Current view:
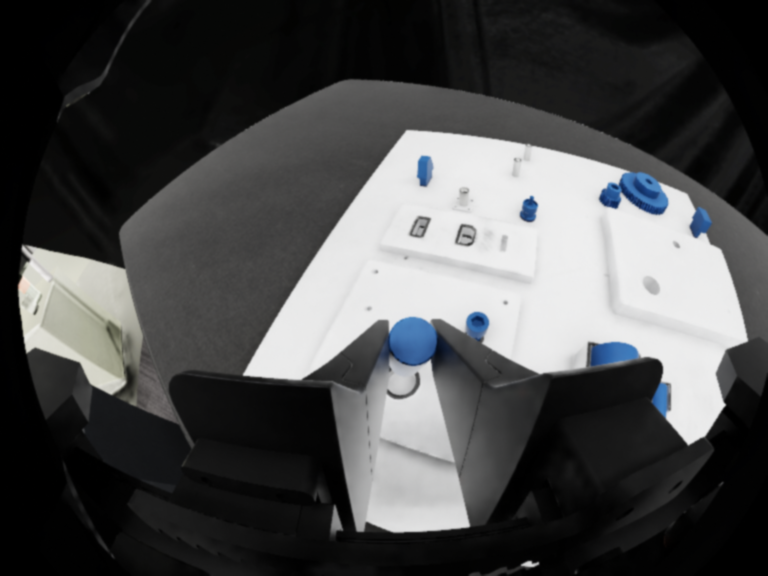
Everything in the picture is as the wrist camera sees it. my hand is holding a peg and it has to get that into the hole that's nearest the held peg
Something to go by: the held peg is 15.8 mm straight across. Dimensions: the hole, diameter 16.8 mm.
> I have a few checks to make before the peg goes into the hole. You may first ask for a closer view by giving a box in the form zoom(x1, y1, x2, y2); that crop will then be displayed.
zoom(320, 260, 490, 430)
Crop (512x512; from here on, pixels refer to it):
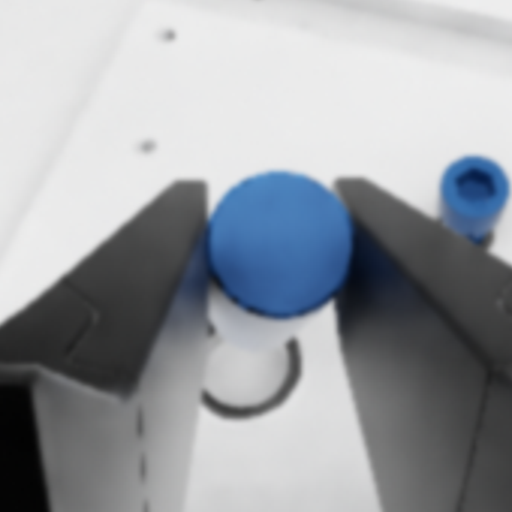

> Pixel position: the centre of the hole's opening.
[243, 363]

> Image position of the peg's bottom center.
[257, 302]

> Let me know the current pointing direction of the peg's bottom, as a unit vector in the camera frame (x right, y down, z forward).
[0.02, 0.36, 0.93]

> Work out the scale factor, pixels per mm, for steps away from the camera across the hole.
5.1

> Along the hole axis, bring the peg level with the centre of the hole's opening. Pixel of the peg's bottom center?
[270, 355]

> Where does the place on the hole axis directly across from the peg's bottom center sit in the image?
[225, 311]

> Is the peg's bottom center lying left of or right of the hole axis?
Right

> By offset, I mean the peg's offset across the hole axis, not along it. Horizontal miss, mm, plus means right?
5 mm

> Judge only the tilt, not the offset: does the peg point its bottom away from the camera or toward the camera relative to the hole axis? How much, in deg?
16.0° away

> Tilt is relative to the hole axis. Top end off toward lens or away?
toward

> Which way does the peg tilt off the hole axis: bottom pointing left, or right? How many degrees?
3.7° left

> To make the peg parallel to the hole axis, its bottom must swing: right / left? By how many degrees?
3.7° right
